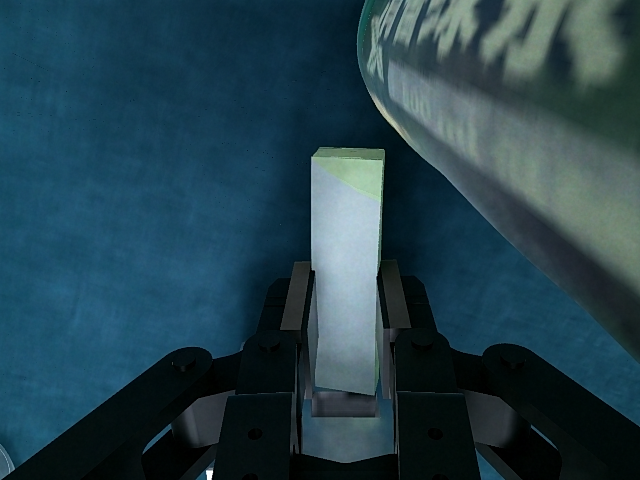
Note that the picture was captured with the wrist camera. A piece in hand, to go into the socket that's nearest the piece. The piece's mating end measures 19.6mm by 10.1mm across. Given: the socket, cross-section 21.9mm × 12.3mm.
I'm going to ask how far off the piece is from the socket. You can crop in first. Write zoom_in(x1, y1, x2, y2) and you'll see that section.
zoom_in(160, 150, 490, 480)
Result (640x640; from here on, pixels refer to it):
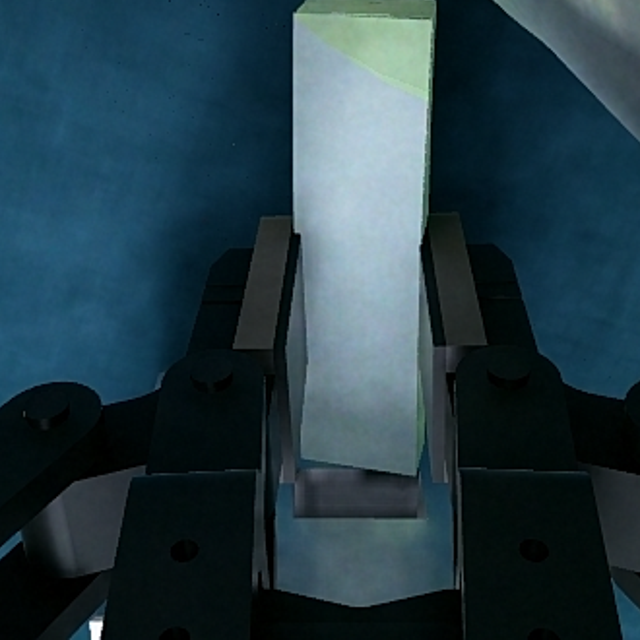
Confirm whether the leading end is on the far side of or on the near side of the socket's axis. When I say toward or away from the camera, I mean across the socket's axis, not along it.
Far side
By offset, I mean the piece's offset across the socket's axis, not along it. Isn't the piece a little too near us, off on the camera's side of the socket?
No
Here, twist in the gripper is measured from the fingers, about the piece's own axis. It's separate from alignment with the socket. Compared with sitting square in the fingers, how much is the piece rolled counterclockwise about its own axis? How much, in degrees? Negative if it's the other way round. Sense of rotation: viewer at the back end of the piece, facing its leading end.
-13
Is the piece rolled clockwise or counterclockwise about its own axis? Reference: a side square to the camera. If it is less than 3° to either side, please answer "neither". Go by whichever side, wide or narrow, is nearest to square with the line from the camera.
Clockwise
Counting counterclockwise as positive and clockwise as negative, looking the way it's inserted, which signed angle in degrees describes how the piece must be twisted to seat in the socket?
15°
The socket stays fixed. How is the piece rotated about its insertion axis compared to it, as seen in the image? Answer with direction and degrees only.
clockwise 15 degrees
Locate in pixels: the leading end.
(363, 451)
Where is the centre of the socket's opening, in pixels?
(357, 492)
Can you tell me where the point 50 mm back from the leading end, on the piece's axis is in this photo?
(365, 172)
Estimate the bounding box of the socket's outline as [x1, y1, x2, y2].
[289, 468, 428, 518]
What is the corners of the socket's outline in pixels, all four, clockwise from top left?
(292, 468), (420, 468), (428, 518), (289, 518)
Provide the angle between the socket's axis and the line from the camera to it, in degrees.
50°
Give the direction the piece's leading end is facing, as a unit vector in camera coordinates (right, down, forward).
[0.01, 0.93, 0.36]
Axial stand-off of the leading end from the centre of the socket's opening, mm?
4.4 mm
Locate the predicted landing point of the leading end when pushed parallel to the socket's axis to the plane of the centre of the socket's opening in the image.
(363, 472)
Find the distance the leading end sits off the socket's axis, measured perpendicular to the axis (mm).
5.1 mm
